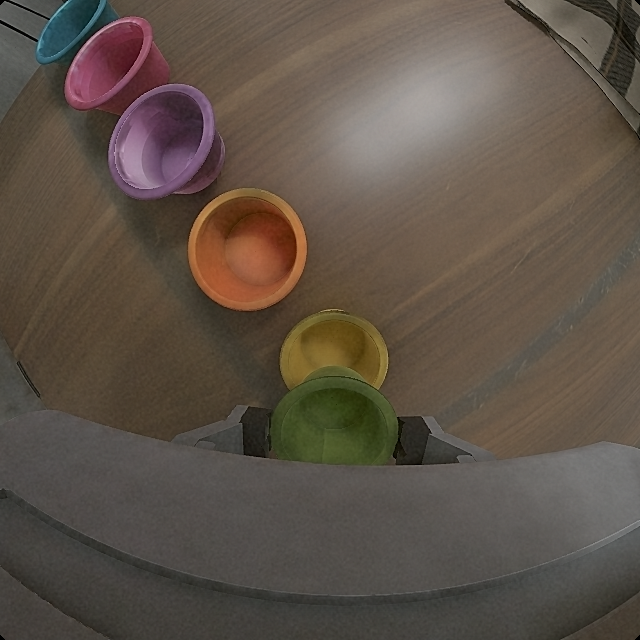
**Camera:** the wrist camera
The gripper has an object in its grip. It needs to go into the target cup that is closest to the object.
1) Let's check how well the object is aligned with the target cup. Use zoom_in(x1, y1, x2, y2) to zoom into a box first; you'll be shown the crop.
zoom_in(240, 290, 450, 500)
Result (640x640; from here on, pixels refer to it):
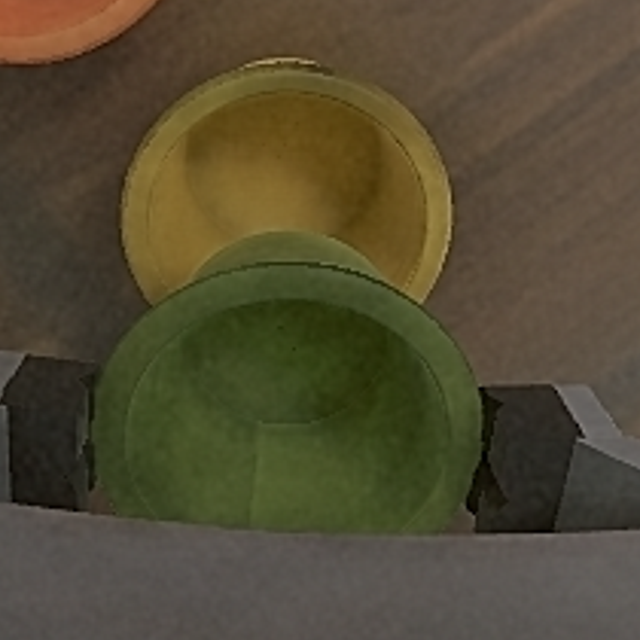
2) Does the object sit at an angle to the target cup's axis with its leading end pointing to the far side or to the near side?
far side
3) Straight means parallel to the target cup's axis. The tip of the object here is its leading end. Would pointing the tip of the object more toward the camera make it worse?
No
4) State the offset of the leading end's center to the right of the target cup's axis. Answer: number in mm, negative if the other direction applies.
-0.6
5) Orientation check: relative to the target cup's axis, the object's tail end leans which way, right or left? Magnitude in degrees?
left, 0.6 deg
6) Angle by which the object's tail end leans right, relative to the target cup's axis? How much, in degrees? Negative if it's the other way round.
-0.6
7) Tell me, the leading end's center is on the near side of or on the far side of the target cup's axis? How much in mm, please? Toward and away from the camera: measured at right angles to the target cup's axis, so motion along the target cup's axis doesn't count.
far side, 14.7 mm
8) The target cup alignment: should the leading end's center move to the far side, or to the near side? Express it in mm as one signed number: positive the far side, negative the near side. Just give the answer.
-14.7
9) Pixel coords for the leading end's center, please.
[287, 334]
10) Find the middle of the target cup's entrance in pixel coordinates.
[286, 229]
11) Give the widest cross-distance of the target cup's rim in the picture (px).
280 px
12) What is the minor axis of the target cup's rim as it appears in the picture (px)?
257 px
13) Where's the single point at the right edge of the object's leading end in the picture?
[399, 329]
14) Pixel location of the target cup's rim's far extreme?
[291, 352]
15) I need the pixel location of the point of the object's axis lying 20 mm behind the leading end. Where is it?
[287, 389]
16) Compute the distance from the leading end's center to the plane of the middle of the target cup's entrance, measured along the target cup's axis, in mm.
9.3 mm
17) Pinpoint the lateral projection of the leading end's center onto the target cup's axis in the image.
[287, 252]
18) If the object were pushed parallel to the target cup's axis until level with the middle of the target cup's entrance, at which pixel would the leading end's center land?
[286, 308]
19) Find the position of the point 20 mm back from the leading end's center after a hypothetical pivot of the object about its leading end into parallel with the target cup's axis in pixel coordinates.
[289, 400]
